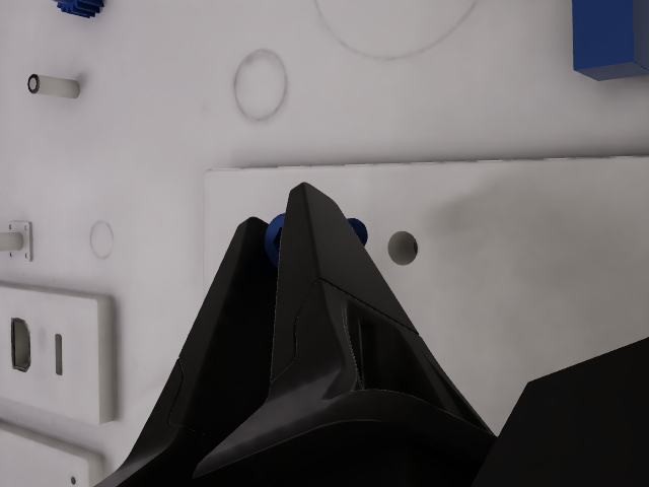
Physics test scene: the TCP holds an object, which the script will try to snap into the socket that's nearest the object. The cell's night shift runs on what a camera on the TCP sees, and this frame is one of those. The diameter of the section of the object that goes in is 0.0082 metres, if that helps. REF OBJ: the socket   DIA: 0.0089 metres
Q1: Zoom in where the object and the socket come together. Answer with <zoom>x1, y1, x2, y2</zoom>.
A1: <zoom>290, 150, 430, 290</zoom>
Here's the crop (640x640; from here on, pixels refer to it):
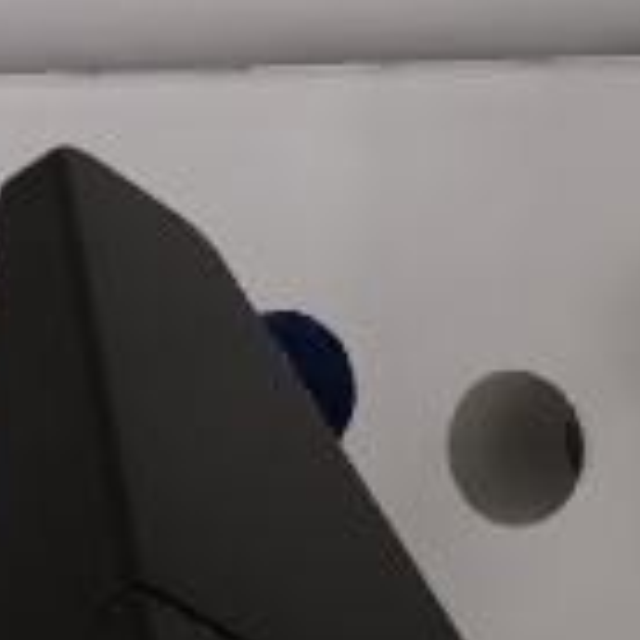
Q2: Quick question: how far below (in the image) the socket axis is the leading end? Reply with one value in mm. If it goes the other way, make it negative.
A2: -4
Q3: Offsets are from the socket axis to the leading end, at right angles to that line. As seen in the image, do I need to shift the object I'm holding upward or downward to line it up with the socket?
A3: downward
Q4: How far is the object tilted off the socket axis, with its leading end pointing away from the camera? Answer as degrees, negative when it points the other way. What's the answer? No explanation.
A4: 4
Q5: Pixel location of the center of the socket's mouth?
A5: (513,448)
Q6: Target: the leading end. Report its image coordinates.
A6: (289,386)
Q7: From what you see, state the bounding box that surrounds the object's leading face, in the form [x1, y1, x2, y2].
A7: [223, 310, 357, 463]
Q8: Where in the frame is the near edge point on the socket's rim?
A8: (581,443)
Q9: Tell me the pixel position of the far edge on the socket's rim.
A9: (447,453)
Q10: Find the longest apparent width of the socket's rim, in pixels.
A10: 154 px
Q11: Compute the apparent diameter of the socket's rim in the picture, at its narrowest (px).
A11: 133 px
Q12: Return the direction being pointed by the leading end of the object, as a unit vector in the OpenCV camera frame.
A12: [0.53, -0.07, 0.84]
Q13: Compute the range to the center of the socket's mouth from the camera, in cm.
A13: 19.5 cm
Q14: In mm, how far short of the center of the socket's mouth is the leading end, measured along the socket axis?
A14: 22 mm
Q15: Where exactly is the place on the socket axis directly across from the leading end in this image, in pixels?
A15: (301,470)
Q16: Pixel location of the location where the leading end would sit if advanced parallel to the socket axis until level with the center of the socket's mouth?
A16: (502,372)
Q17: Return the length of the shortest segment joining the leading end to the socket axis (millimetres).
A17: 4 mm
